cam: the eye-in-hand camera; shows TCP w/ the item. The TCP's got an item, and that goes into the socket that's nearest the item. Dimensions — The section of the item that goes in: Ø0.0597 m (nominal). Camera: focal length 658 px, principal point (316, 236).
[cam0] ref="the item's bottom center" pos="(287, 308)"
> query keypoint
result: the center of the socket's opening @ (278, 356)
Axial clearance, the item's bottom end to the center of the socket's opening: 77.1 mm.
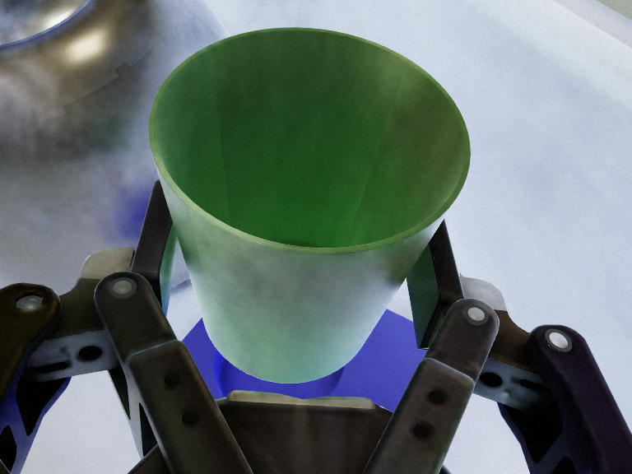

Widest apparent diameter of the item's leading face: 166 px
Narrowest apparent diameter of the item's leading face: 142 px
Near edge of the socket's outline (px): (299, 416)
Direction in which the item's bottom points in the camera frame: [-0.11, 0.61, 0.78]
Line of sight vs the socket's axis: 30 degrees
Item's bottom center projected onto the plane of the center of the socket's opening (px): (319, 403)

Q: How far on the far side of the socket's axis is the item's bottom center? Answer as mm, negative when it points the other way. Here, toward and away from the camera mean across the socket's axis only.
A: -28.7

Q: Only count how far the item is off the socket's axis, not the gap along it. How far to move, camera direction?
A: 28.7 mm away from the camera.

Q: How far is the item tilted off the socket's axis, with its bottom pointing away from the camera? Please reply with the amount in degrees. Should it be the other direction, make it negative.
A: 5

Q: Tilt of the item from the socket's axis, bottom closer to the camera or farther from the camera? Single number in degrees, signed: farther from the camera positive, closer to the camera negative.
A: 5
